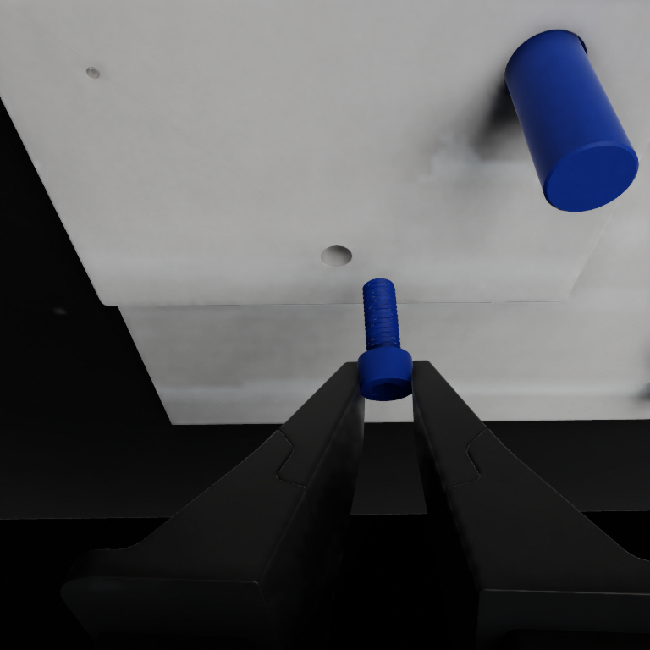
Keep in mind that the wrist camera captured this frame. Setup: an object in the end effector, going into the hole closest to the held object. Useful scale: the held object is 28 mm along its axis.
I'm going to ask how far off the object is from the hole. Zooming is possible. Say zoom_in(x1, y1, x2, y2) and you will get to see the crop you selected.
zoom_in(210, 90, 560, 440)
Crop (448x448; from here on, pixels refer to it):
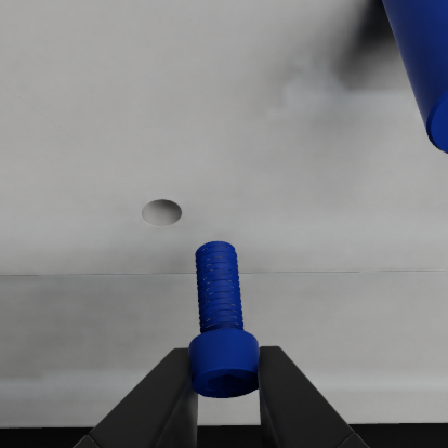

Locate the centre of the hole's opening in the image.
(161, 213)

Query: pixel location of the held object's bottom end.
(215, 253)

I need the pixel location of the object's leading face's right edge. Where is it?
(236, 251)

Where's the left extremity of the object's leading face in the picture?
(194, 254)

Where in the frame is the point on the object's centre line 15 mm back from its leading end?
(221, 319)

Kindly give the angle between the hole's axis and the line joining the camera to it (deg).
47.6

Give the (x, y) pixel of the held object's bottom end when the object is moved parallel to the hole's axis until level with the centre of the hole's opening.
(208, 167)

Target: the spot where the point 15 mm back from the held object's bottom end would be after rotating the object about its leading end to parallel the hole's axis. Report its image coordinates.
(221, 316)

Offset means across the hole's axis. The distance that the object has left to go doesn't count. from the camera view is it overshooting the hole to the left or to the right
to the right

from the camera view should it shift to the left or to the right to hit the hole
to the left

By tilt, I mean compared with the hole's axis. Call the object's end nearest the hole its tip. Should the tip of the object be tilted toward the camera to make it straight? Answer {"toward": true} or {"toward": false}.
{"toward": false}

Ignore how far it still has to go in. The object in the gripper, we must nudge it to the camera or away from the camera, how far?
Away from the camera, 13.6 mm.
